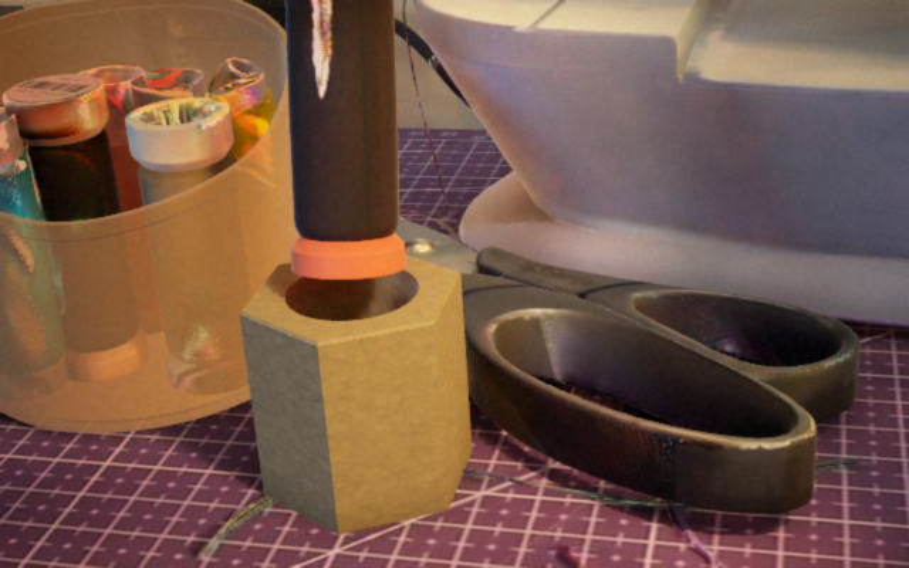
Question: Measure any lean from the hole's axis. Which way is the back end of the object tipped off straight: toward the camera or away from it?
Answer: The back end is tipped away from the camera.
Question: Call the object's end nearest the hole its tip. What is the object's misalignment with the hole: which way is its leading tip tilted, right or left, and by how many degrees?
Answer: Left, 3.7 degrees
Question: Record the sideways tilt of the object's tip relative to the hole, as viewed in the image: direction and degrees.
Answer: Left, 3.7°
